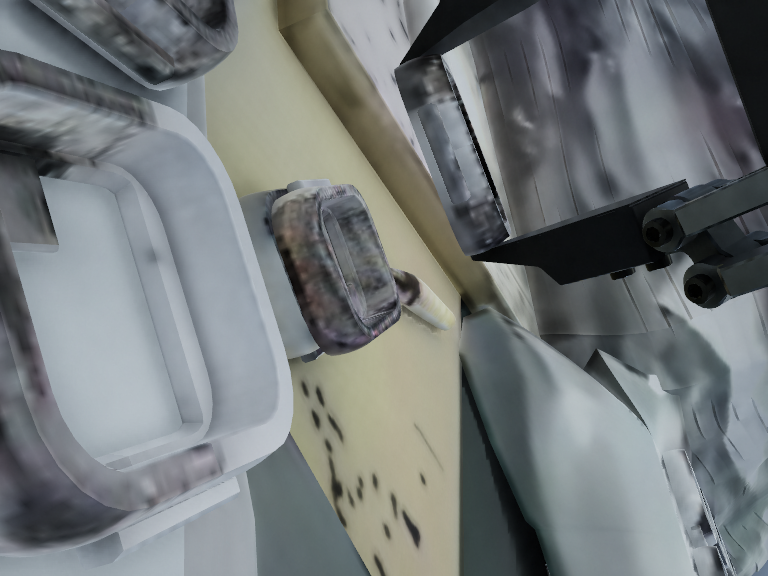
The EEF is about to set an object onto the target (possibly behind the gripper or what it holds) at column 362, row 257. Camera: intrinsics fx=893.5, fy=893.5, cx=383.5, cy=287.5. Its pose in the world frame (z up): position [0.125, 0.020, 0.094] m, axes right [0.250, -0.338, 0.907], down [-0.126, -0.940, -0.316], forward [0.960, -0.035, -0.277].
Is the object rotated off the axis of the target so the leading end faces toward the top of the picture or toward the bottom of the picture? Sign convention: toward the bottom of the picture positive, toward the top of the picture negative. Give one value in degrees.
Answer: 1.1
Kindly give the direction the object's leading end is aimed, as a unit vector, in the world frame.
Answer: [-0.09, -0.02, -1.00]
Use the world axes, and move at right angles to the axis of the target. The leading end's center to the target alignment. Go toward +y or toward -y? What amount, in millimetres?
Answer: -y, 16.0 mm
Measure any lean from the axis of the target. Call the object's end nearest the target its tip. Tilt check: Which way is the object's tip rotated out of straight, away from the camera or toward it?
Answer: The tip is rotated 5.4° toward the camera.
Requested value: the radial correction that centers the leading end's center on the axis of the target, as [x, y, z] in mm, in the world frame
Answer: [-0.6, -16.0, 0.0]
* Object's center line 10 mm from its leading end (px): [471, 149]
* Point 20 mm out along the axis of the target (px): [432, 232]
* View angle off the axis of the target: 73.2 degrees
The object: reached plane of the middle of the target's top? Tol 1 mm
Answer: No
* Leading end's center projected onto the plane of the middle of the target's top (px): [342, 199]
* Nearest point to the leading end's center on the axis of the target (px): [455, 223]
